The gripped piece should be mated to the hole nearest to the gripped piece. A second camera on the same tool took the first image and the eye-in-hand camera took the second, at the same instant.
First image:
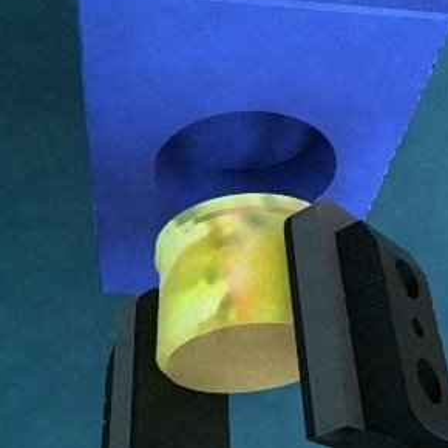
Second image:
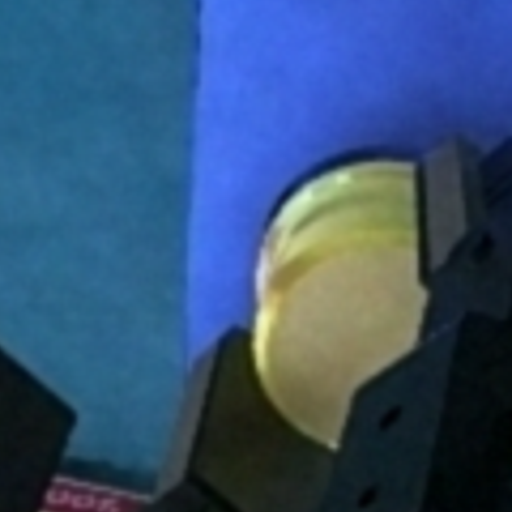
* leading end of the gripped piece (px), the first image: x=246, y=244
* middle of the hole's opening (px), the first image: x=245, y=172
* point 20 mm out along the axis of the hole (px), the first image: x=250, y=263
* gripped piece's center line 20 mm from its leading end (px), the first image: x=252, y=345
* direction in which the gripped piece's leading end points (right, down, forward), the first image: [-0.08, -0.82, 0.56]
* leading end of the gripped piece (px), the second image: x=382, y=276
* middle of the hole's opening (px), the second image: x=381, y=260
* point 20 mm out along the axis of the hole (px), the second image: x=381, y=322
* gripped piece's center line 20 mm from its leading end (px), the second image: x=380, y=345
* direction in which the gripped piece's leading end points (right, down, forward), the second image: [0.01, -0.45, 0.89]
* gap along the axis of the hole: 14 mm
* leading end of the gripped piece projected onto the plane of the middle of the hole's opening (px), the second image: x=382, y=236
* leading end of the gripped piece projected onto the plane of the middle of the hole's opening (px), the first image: x=244, y=183
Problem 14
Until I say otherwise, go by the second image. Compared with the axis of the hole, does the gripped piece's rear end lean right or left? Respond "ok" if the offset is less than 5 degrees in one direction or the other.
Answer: ok
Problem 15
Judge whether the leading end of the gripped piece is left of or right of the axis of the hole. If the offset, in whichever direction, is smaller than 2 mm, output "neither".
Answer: neither
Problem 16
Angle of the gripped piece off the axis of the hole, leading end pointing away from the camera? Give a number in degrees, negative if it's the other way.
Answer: 0
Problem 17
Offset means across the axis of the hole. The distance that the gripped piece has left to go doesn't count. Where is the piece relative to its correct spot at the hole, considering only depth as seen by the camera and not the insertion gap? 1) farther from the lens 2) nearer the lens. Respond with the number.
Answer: 2
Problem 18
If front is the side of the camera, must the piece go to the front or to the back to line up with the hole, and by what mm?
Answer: To the back, 4 mm.
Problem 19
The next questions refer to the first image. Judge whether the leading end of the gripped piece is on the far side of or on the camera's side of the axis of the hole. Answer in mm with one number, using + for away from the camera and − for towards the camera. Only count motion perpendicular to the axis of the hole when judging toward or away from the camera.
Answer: 4
